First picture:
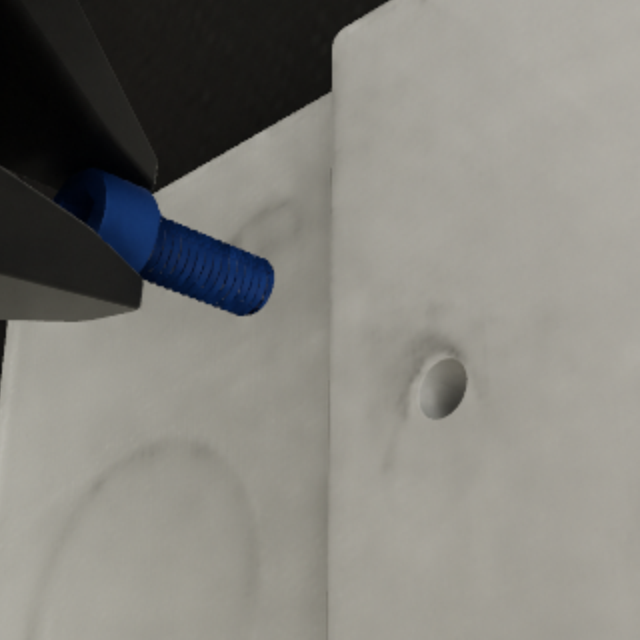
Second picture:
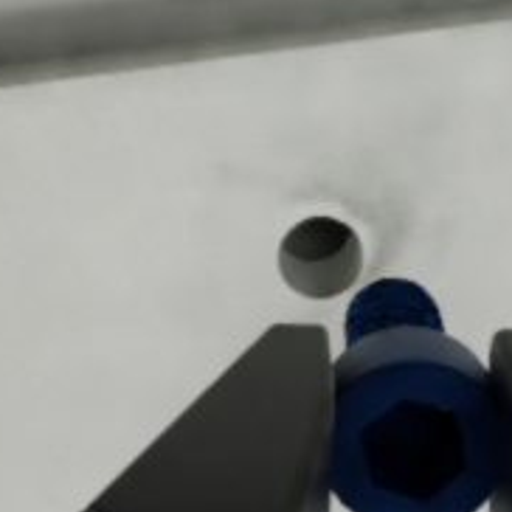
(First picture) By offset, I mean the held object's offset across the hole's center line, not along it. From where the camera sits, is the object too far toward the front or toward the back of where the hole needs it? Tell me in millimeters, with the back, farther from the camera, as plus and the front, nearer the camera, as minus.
+5.4 mm

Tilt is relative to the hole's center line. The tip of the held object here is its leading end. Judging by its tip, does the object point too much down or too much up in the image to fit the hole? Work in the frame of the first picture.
up

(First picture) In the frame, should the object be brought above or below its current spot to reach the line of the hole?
Below
